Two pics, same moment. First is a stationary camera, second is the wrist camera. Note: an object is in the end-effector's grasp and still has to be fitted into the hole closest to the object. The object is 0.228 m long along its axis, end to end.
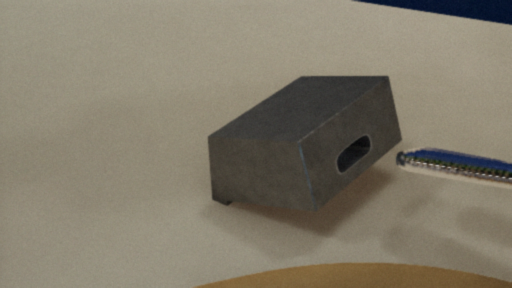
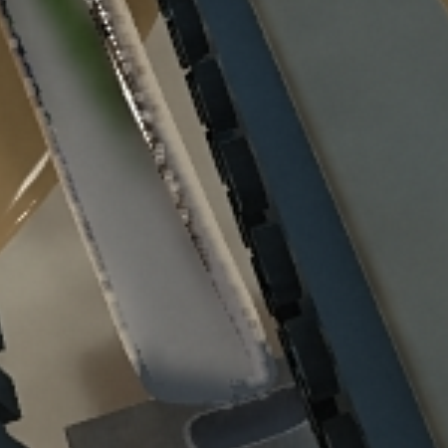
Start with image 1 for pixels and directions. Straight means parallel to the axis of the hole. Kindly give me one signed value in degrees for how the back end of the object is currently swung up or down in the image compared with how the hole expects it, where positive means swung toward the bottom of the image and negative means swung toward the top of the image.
+6°

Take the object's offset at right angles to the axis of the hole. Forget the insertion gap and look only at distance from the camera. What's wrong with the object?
Too far from the camera.

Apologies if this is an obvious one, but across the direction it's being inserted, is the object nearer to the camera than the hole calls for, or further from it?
further

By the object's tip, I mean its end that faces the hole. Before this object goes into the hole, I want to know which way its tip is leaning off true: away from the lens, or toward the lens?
Toward the lens

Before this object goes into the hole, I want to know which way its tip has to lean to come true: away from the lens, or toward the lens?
Away from the lens
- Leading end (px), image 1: [401, 155]
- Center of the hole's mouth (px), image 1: [354, 153]
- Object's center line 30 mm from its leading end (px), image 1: [483, 170]
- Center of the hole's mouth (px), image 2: [251, 421]
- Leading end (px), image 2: [217, 394]
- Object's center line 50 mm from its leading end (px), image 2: [147, 227]
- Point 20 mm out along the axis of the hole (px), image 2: [242, 392]
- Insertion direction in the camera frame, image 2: [0.04, 0.45, 0.89]
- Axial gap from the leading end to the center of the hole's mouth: 17 mm
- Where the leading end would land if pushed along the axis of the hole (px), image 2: [227, 419]
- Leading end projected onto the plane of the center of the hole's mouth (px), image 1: [360, 152]

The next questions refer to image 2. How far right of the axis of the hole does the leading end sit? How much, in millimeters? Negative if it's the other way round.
-4

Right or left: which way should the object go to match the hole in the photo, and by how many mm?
Right, 4 mm
